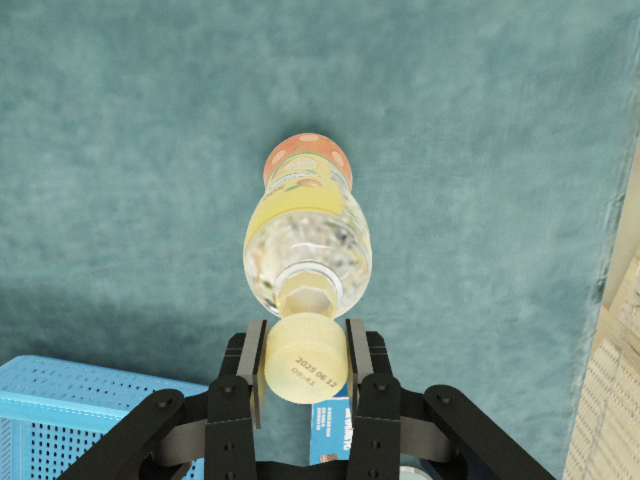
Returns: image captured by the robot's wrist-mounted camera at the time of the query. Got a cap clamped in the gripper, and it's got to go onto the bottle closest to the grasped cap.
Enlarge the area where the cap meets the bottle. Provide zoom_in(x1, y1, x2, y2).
zoom_in(220, 240, 390, 410)
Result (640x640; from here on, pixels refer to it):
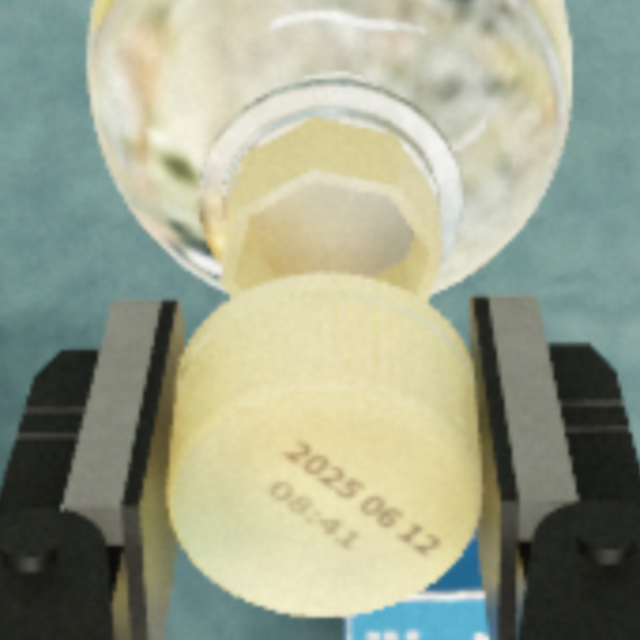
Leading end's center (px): [326, 392]
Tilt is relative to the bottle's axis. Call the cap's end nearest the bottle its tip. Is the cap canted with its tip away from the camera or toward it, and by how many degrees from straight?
Tip toward the camera, 5°
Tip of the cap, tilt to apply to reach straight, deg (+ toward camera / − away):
-5°
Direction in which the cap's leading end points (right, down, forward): [-0.02, -0.48, 0.88]
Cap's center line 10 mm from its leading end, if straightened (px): [326, 453]
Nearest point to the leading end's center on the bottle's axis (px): [331, 390]
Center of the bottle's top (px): [330, 267]
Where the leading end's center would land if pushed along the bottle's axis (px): [326, 269]
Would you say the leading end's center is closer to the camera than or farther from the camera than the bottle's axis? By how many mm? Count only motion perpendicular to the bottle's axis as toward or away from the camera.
0.3 mm farther
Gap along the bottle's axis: 23.5 mm
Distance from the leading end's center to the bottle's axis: 0.6 mm
